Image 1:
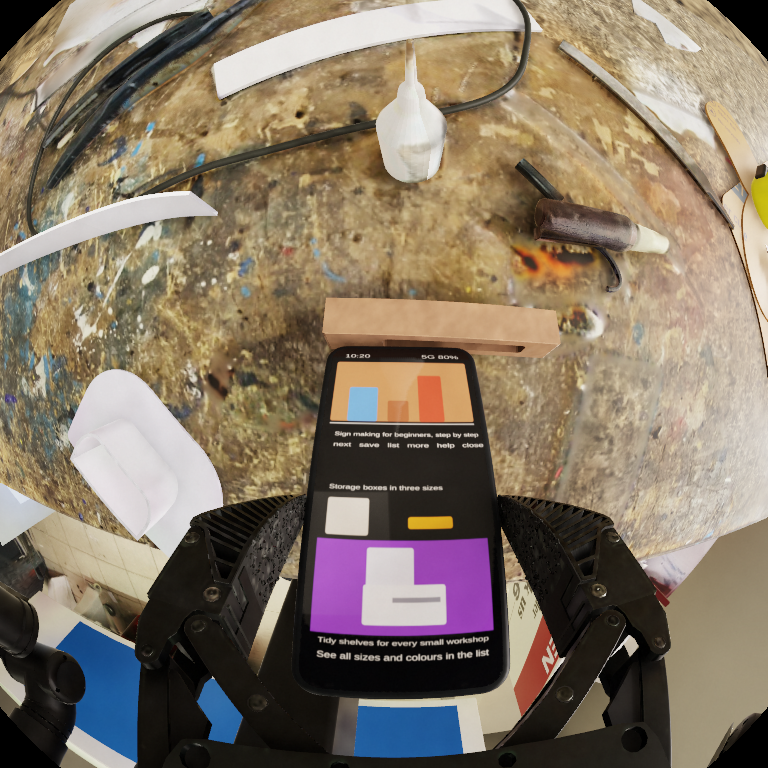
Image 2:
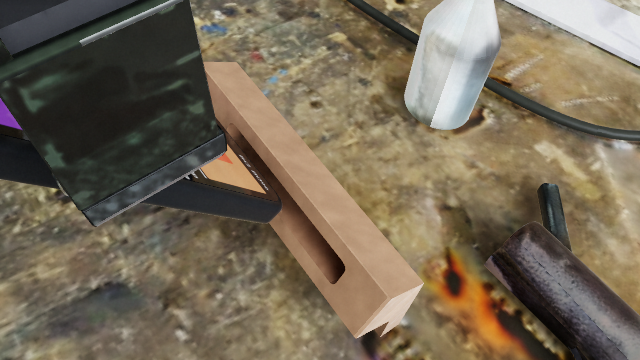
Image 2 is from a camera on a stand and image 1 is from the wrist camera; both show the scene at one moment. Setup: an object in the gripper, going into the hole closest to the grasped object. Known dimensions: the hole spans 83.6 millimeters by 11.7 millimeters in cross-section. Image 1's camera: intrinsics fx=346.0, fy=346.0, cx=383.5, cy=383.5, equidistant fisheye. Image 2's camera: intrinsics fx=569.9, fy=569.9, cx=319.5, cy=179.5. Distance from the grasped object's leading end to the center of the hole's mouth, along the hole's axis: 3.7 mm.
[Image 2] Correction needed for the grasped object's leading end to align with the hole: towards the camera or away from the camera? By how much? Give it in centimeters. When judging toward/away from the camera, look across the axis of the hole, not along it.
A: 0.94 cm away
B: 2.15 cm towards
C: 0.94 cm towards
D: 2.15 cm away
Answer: B

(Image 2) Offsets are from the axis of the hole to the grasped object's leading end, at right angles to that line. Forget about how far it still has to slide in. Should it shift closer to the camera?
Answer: Yes

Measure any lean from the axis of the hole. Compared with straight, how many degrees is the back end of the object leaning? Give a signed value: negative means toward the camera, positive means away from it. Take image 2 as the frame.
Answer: -19.6°

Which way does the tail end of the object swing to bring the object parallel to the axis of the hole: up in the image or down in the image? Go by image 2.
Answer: down

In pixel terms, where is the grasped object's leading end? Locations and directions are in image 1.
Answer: (400, 350)

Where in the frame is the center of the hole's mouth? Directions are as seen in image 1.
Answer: (455, 345)

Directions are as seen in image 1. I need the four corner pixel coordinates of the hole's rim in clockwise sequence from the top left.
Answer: (382, 339), (526, 346), (519, 352), (382, 346)

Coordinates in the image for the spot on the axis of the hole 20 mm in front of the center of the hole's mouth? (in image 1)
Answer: (456, 379)

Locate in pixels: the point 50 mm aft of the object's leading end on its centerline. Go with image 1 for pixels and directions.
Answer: (402, 426)

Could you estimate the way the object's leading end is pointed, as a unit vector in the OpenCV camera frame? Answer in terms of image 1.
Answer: [0.02, -0.78, 0.62]

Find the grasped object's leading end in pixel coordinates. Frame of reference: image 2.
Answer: (230, 150)

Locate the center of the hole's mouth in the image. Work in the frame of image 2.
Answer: (279, 198)

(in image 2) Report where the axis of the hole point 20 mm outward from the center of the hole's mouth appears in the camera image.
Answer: (240, 206)

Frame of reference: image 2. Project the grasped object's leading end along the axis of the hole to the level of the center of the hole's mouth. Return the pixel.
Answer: (236, 149)

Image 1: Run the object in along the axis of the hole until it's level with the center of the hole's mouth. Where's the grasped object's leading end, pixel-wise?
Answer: (401, 344)

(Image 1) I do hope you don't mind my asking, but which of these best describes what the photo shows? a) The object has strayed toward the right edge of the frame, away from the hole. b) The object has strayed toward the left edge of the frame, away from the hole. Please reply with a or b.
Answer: b

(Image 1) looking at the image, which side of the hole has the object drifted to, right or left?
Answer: left
